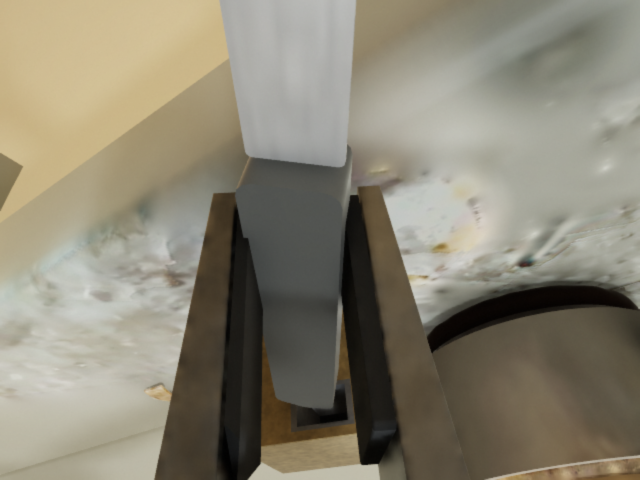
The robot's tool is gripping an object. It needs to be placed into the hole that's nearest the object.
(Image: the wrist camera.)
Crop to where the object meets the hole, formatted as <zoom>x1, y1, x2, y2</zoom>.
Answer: <zoom>170, 230, 420, 480</zoom>
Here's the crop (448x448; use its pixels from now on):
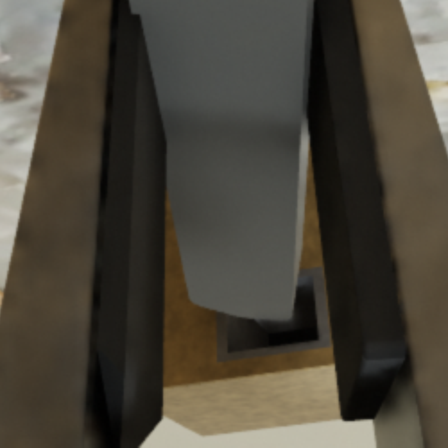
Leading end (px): (247, 284)
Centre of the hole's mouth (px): (270, 313)
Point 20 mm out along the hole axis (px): (243, 282)
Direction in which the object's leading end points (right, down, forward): [0.00, 0.62, 0.79]
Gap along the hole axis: 2.33 cm
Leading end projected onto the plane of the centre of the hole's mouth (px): (278, 320)

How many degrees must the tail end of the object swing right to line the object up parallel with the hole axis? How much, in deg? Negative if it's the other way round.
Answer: -14.9

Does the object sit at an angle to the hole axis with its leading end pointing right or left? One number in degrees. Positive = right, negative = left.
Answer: -14.9

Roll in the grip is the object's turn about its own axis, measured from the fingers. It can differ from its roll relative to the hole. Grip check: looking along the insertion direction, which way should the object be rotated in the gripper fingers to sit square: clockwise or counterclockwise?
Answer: Counterclockwise

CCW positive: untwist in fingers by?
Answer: +13.5°

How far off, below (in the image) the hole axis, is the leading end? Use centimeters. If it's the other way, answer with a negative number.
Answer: +0.15

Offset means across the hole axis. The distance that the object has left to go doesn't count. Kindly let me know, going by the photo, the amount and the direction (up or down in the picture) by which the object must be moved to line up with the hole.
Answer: Up, 1.5 mm

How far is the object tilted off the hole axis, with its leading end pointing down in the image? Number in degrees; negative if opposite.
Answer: +1.0

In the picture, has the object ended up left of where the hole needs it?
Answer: No

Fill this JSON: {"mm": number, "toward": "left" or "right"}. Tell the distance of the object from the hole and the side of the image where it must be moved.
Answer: {"mm": 1.7, "toward": "left"}

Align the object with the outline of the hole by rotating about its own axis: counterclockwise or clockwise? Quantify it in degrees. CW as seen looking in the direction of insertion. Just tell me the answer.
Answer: Counterclockwise, 13.2°

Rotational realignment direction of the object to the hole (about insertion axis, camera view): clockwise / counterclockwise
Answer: counterclockwise
